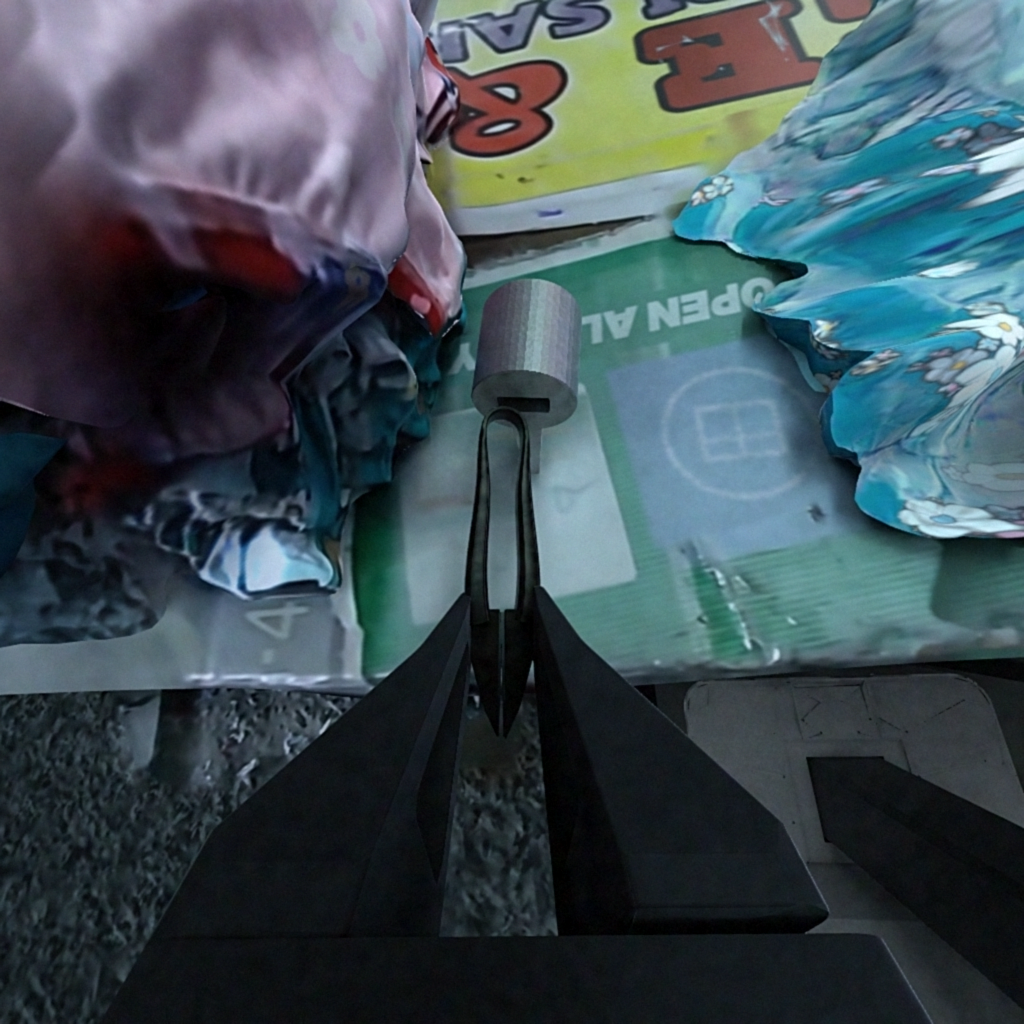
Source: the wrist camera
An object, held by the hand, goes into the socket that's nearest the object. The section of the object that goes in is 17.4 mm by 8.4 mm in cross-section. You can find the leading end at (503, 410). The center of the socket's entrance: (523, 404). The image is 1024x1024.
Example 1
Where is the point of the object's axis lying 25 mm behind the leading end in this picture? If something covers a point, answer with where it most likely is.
(503, 476)
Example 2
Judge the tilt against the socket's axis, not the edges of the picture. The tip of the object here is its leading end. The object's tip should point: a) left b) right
b
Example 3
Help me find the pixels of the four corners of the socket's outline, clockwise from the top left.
(496, 396), (549, 398), (549, 412), (499, 411)
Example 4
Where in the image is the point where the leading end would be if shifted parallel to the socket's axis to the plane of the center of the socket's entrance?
(504, 406)
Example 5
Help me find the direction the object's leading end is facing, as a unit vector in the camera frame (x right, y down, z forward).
[0.00, -0.97, 0.23]
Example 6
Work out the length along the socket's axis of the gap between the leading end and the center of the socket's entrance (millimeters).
2 mm
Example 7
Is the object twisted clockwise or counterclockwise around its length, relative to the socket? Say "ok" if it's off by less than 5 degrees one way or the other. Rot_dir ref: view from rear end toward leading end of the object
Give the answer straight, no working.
Clockwise
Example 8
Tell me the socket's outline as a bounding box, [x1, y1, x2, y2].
[496, 396, 549, 412]
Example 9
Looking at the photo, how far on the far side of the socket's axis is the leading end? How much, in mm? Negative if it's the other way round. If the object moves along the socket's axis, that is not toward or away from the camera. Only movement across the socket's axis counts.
+2
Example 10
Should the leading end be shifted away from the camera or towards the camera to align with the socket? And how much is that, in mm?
Towards, 2 mm
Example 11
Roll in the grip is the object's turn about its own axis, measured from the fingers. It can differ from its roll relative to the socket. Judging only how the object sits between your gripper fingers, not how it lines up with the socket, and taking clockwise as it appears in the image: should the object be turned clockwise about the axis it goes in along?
No
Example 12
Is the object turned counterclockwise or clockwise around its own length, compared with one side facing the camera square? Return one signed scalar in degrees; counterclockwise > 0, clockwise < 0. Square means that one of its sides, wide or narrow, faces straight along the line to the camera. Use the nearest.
-9
